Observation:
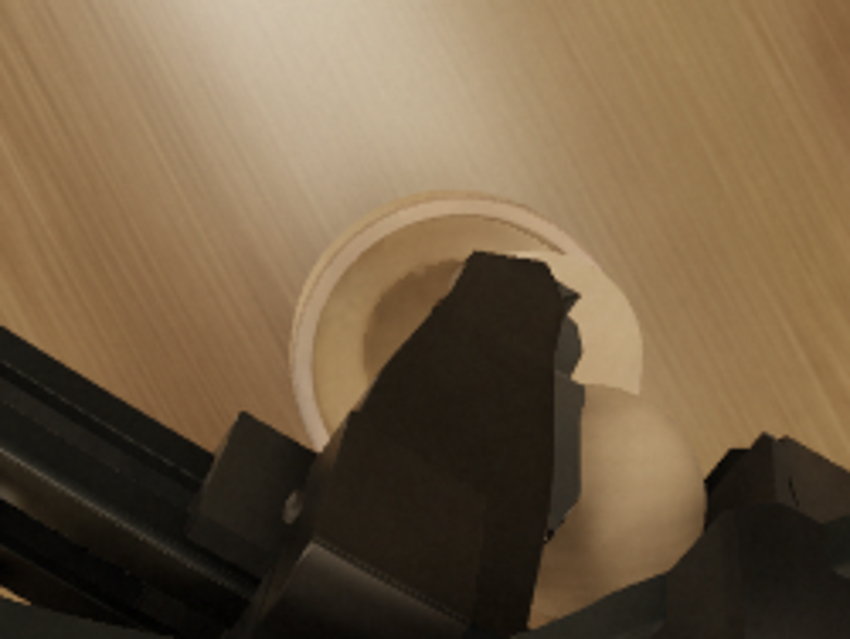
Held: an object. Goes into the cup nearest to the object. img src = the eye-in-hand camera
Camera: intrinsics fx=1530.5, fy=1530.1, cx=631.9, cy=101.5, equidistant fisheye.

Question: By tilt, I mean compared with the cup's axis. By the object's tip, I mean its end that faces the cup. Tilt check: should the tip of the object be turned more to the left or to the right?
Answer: left
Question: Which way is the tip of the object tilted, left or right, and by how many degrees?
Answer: Right, 3.4 degrees
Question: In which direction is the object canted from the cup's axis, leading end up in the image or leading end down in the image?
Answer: Up
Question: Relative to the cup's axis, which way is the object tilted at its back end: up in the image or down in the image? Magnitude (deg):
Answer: Down, 7.3°
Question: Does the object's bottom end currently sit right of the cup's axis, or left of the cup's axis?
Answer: Right
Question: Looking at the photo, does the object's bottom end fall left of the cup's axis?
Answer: No
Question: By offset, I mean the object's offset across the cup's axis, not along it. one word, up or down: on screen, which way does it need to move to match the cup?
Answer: down
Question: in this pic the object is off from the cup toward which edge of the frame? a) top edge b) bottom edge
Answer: a
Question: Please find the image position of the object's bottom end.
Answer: [534, 356]
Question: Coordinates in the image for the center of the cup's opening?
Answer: [464, 366]
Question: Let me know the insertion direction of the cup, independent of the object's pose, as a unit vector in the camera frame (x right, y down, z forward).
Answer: [-0.21, 0.04, 0.98]
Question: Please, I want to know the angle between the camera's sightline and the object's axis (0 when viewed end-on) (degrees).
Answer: 15.4°
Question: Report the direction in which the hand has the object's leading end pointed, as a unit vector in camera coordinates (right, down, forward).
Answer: [-0.15, -0.09, 0.98]
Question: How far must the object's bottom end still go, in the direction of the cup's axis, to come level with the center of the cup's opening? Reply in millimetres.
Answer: Can't tell exactly when looking along the axis: about 20 to 42 mm. A side view would help.
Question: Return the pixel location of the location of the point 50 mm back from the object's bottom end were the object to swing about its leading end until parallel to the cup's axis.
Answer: [622, 430]
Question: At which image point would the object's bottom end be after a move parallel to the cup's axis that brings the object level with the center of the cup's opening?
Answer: [495, 322]
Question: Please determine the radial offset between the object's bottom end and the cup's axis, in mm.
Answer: 7.5 mm
